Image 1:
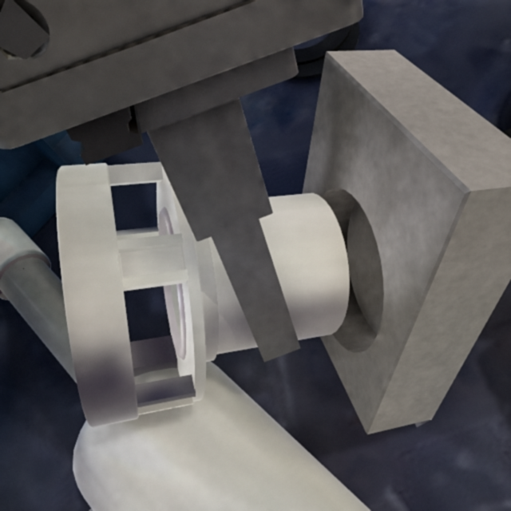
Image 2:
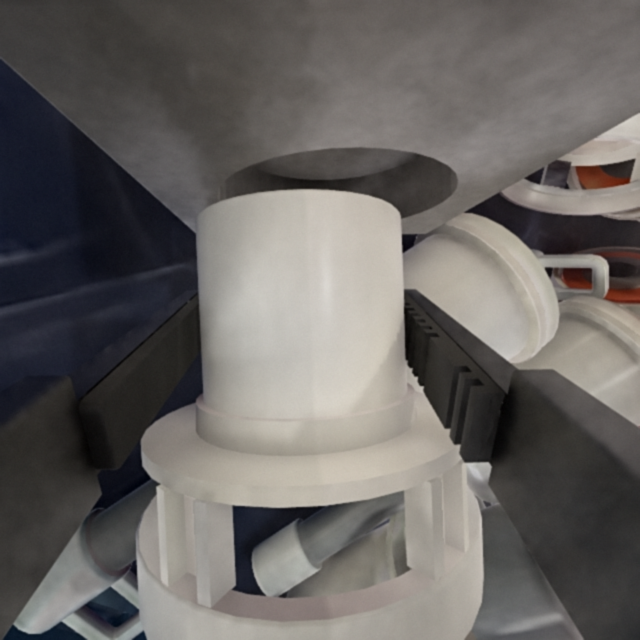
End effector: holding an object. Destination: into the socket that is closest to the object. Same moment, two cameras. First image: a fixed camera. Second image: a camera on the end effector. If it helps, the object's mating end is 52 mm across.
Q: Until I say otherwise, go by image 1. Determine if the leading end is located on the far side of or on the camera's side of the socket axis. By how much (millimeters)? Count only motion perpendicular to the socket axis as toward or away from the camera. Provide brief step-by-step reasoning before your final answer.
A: Image 1: leading end at x=318, y=263, socket at x=341, y=270
Image 2: leading end at x=299, y=224, socket at x=335, y=201
Let g be the gap along the axis, d the offset away from image 1's camera, and s the offset downward in image 1
s ≈ -3.5 mm
In image 1 it looks 8.0 mm out along the axis: 0.91 g + 0.41 d = 8.0
In image 2 it looks -9.8 mm across the axis (right is positive): -0.81 d + 0.59 s = -9.8
Solving: g = 4.5 mm, d = 9.5 mm
Final answer: Far side, 9.5 mm

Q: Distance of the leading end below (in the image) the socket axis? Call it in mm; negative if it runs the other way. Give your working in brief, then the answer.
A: Leading end at x=318, y=263, socket at x=341, y=270
Gap along the axis ≈ 4.5 mm
Pushed straight in, it lands at x=329, y=262
Its miss has a component of 9.8 px up in the image
Scale that way ≈ 2.78 px/mm
Offset = 9.8 / 2.78 = 3.5 mm
Final answer: -3.5

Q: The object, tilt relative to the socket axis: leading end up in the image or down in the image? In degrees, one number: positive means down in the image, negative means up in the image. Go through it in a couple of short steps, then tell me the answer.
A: Leading end at x=318, y=263
50 mm back along its center line: x=182, y=281
If it were straight, that would be at x=182, y=282
The difference has a component of 0.6 px up in the image
At about 2.93 px/mm, that's 0.6 / 2.93 = 0.2 mm
Its back end leans asin(0.2 / 50) = 0° that way
Final answer: 0
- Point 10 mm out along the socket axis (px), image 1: x=314, y=274
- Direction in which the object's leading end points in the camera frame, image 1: [0.96, -0.12, 0.26]
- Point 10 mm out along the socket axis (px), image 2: x=337, y=240
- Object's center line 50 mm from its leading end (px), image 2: x=307, y=412
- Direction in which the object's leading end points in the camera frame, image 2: [-0.04, -1.00, -0.02]
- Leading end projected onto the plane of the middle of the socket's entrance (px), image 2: x=298, y=206

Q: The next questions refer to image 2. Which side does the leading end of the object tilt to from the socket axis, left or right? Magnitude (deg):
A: 0°
